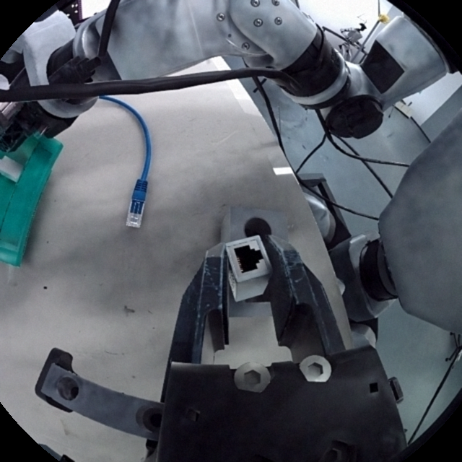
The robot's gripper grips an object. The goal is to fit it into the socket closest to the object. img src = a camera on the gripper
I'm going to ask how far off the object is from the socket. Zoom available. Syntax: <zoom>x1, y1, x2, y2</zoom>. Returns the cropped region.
<zoom>170, 210, 280, 320</zoom>
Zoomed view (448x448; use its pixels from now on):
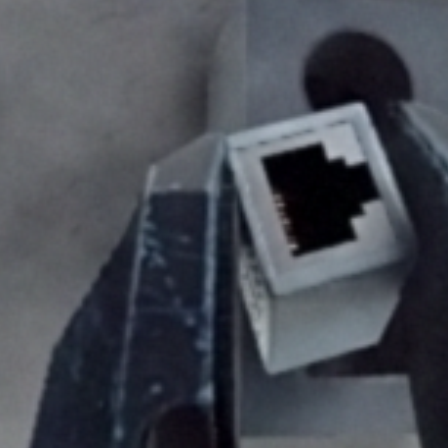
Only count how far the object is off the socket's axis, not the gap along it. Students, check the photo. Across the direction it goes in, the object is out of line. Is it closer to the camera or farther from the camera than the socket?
Closer
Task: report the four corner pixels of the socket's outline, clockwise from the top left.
(305, 233), (420, 236), (424, 374), (306, 377)
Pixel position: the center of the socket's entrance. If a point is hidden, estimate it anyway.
(365, 305)
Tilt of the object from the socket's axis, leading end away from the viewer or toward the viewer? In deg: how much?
Away, 9 deg
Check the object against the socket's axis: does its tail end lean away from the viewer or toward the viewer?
Toward
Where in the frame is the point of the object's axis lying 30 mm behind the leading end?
(317, 211)
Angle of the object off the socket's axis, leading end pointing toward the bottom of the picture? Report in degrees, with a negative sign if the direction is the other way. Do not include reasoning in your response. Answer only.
+16
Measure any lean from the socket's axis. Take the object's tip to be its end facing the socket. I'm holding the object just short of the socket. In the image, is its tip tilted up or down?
Down
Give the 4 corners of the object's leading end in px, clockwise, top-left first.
(231, 252), (337, 223), (380, 342), (267, 376)
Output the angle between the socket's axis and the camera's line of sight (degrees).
21 deg
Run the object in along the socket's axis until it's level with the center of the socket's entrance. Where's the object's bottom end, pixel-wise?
(293, 301)
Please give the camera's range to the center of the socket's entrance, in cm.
12.6 cm
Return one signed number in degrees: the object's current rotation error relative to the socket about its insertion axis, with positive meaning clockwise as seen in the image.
-15
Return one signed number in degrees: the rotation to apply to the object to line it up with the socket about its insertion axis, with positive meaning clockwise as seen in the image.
15
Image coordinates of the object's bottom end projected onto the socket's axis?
(379, 302)
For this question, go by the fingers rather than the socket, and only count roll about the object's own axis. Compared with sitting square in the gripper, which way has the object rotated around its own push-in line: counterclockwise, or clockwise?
It has rotated counterclockwise, by 15 degrees.
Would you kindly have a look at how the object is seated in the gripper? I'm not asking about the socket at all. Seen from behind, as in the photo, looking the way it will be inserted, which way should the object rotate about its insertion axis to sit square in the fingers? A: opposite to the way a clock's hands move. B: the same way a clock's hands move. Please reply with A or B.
B
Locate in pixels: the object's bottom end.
(304, 297)
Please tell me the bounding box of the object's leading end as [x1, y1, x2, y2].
[231, 223, 380, 376]
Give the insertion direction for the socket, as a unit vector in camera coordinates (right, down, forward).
[-0.21, 0.34, 0.92]
